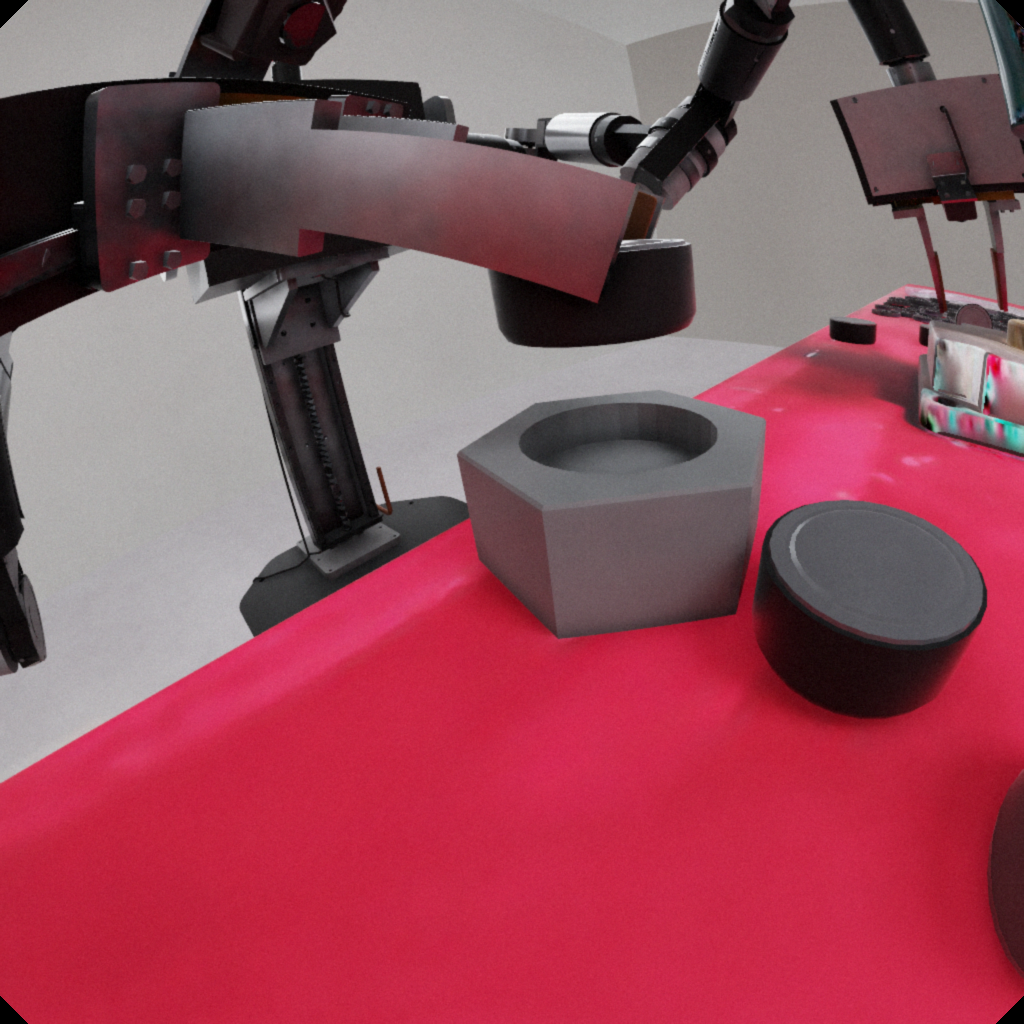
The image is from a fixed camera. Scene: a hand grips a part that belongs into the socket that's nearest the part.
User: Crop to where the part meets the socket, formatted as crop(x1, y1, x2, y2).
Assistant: crop(410, 180, 830, 600)
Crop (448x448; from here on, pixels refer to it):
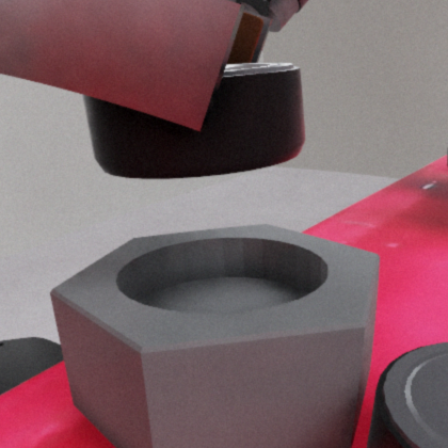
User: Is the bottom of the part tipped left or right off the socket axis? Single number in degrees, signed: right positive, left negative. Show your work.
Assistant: Bottom at (200, 153)
10 mm back along its center line: (193, 94)
If it were straight, that would be at (193, 94)
The difference has a component of 0.7 px left
At about 6.21 px/mm, that's 0.7 / 6.21 = 0.1 mm
Its upper end leans asin(0.1 / 10) = 1° that way, so its bottom points right
So: 1
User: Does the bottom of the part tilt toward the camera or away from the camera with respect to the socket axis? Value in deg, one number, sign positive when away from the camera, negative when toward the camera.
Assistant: 4
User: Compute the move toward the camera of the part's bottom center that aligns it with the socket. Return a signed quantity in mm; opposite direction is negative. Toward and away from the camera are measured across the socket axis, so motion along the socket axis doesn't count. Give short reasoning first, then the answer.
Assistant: Bottom at (200, 153), socket at (221, 268)
Gap along the axis ≈ 18.6 mm
Pushed straight in, it lands at (210, 258)
Its miss has a component of 10.2 px away from the camera
Scale that way ≈ 1.92 px/mm
Offset = 10.2 / 1.92 = 5.3 mm
So: 5.3
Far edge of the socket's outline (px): (218, 237)
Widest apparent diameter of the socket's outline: 213 px
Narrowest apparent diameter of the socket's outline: 75 px
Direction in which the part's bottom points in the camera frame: [0.17, 0.83, 0.53]
